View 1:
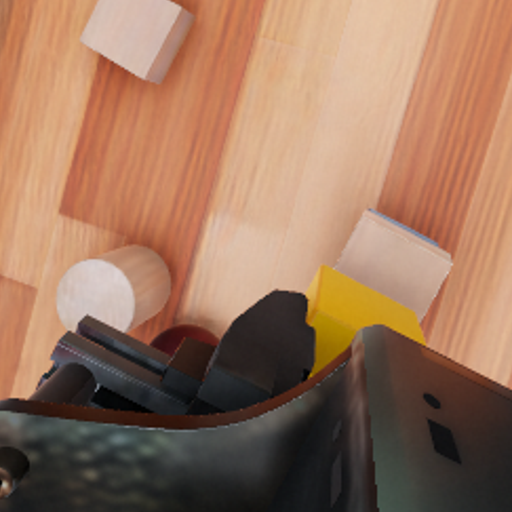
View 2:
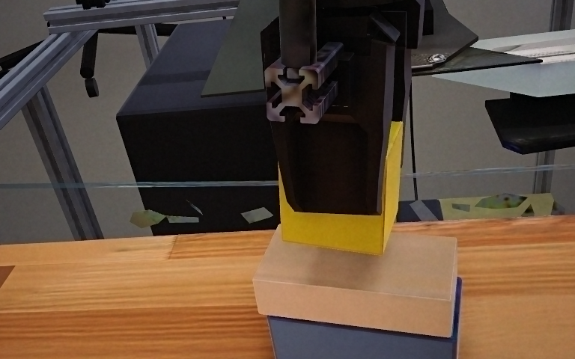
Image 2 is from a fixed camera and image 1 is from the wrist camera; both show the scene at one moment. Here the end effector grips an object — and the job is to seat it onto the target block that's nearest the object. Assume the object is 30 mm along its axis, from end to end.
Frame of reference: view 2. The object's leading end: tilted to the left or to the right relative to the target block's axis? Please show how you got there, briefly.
Leading end at (341, 226)
10 mm back along its center line: (342, 196)
If it were straight, that would be at (339, 198)
The difference has a component of 3.5 px to the right
At about 3.48 px/mm, that's 3.5 / 3.48 = 1.0 mm
Its back end leans asin(1.0 / 10) = 6° that way, so its leading end points to the left
=> left
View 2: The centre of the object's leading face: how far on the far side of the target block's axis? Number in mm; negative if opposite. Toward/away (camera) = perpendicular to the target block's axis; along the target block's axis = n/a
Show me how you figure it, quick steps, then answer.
View 2: leading end at (341, 226), target block at (355, 257)
View 1: leading end at (342, 334), target block at (357, 330)
Let g be the gap along the axis, d the offset away from view 2's camera, and s the offset to the right in view 2
s ≈ -3.2 mm
In view 2 it looks 9.5 mm out along the axis: 0.76 g + 0.65 d + 0.01 s = 9.5
In view 1 it looks -3.4 mm across the axis (right is positive): 1.0 d + 0.04 s = -3.4
Solving: g = 15.3 mm, d = -3.3 mm
=> -3.3
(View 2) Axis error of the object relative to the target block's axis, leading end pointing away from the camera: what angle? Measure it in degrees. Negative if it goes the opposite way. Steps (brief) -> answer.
Leading end at (341, 226)
10 mm back along its center line: (342, 196)
If it were straight, that would be at (339, 198)
The difference has a component of 2.7 px further from the camera
At about 1.99 px/mm, that's 2.7 / 1.99 = 1.4 mm
Its back end leans asin(1.4 / 10) = 8° that way, so its leading end points nearer to the camera
=> -8
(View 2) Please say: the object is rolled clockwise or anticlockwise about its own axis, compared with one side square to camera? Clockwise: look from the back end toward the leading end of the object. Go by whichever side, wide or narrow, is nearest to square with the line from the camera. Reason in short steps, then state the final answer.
Across its leading end, its midline runs from (294, 219) to (391, 232)
Square to the camera, that would run from (292, 225) to (391, 227)
So it's rolled about 13° clockwise
=> clockwise
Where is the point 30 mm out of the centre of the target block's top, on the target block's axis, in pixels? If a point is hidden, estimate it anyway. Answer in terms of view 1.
(346, 370)
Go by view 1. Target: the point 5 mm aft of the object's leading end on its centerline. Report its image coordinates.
(342, 342)
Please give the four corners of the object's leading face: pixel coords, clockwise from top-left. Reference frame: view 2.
(307, 199), (398, 210), (382, 257), (280, 242)
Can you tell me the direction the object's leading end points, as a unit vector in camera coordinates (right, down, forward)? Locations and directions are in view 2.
[0.03, 0.90, 0.43]
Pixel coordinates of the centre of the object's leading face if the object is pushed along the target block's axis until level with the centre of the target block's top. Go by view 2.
(346, 265)
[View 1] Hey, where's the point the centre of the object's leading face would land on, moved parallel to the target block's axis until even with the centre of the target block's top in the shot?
(348, 317)
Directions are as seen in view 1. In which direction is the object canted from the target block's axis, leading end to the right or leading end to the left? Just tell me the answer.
left
